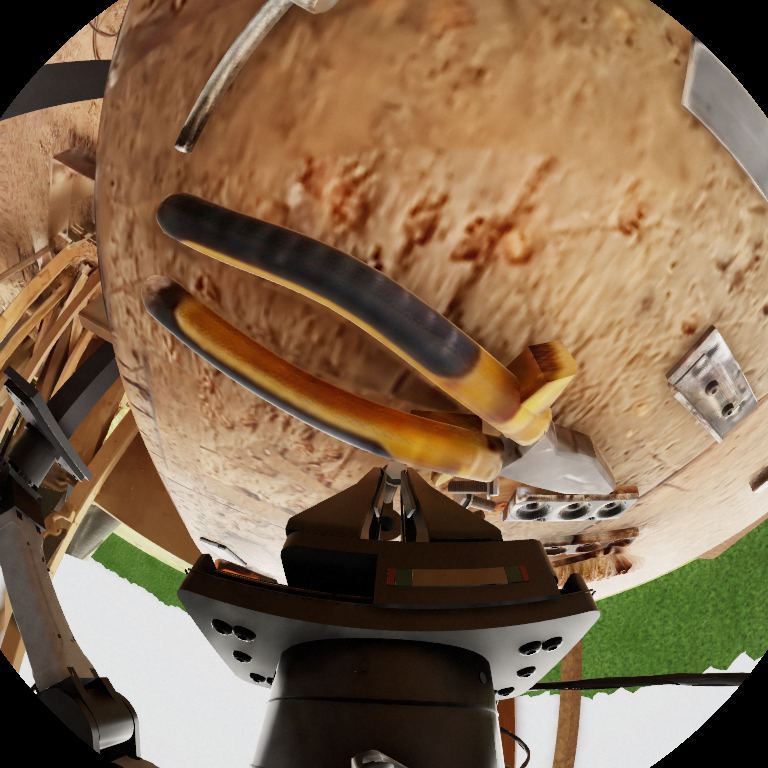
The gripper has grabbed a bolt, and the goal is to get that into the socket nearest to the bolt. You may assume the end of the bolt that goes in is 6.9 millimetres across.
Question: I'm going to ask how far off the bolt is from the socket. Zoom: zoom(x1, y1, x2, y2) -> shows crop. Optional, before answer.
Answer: zoom(330, 460, 430, 560)
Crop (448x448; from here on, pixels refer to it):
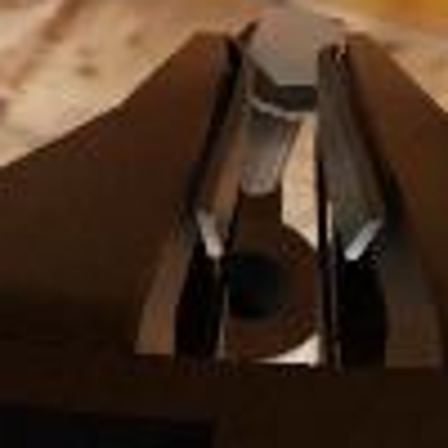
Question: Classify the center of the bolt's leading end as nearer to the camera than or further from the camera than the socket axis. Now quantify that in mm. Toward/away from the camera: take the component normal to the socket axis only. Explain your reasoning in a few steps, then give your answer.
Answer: Leading end at (252, 173), socket at (249, 285)
Gap along the axis ≈ 3.3 mm
Pushed straight in, it lands at (248, 185)
Its miss has a component of 94.5 px further from the camera
Scale that way ≈ 7.56 px/mm
Offset = 94.5 / 7.56 = 12.5 mm
=> further, 12.5 mm
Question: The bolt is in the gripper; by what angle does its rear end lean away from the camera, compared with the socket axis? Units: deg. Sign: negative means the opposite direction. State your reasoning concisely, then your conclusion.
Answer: If it were straight, the bolt would be seen about 27° from end-on
It's seen about 35° from end-on
Its rear end leans 35 - 27 = 8° further from the camera, so its leading end points nearer to the camera
=> +8
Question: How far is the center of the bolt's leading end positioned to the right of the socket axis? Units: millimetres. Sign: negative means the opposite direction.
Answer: -4.1
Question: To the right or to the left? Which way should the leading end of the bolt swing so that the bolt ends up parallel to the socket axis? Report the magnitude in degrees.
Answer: 0°
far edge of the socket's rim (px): (260, 254)
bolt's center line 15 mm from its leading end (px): (278, 99)
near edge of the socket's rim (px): (237, 316)
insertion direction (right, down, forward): [-0.14, 0.72, 0.68]
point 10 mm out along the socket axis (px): (262, 252)
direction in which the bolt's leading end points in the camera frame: [-0.19, 0.80, 0.57]
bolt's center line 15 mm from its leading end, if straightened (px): (272, 114)
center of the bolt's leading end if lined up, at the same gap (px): (253, 274)
